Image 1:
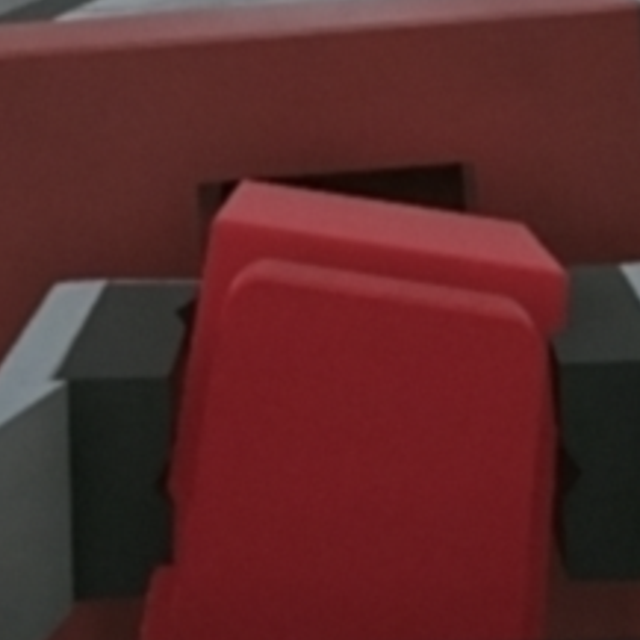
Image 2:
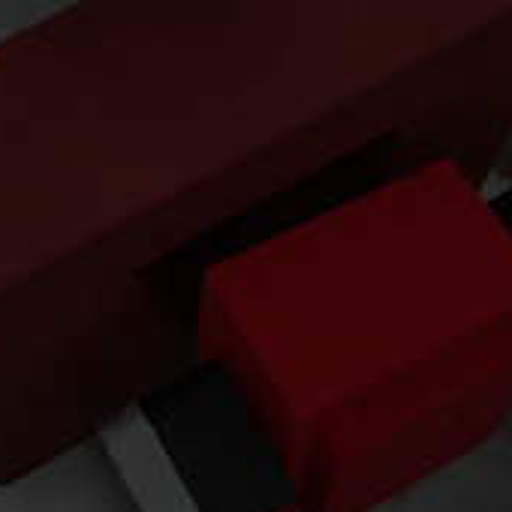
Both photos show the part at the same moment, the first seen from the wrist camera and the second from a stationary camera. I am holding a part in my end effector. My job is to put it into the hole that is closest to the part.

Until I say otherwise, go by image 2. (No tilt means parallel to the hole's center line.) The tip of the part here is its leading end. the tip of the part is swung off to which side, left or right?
left
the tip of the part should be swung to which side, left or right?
right
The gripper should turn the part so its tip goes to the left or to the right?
So the tip goes to the right.
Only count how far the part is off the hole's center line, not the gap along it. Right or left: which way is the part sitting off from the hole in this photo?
right
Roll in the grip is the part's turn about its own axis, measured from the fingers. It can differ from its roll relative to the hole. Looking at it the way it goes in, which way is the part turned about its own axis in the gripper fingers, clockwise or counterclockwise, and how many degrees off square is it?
10° clockwise
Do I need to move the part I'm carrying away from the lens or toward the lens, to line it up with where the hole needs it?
I need to move it toward the lens.
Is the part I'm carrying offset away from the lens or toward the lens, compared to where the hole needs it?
It's offset away from the lens.
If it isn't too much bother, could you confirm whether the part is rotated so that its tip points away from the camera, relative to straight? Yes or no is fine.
Yes
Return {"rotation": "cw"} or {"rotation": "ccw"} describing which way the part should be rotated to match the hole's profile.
{"rotation": "ccw"}
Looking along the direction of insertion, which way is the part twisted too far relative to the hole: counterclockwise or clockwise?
clockwise
